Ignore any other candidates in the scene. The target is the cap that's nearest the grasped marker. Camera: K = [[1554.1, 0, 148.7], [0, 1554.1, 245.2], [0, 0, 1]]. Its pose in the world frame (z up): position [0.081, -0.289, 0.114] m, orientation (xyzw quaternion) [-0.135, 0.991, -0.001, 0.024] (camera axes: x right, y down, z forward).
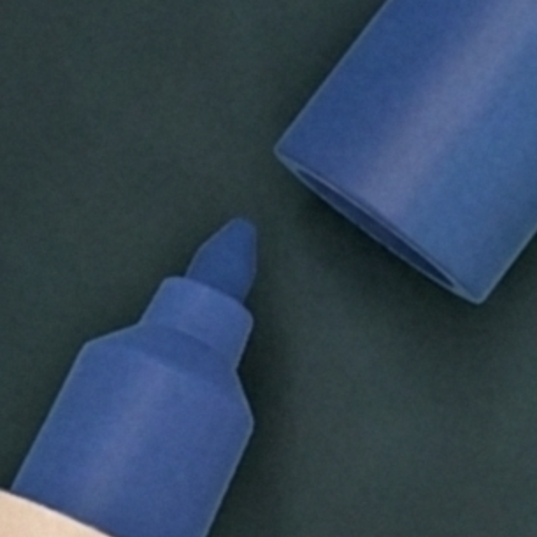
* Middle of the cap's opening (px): [374, 227]
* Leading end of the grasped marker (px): [246, 222]
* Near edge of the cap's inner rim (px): [381, 223]
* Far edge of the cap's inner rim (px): [367, 230]
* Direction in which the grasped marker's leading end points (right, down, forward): [0.42, -0.86, 0.29]
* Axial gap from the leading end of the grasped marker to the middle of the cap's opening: 5.4 mm
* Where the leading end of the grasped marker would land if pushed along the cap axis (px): [291, 162]
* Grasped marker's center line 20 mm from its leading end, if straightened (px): [79, 440]
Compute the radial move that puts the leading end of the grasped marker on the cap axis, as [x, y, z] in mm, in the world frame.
[-7.2, 2.9, -2.3]
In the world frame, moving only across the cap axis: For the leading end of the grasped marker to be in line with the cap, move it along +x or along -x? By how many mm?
-x, 7.2 mm
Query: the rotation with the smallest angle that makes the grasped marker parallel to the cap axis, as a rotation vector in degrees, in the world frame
[-17, 7, -11]
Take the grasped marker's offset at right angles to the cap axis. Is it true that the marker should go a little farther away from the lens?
Yes
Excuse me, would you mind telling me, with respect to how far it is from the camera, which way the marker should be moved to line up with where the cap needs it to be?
Farther from the camera
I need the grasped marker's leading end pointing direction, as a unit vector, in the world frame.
[-0.16, -0.94, -0.31]
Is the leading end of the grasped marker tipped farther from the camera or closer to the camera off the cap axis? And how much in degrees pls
Farther, 18°
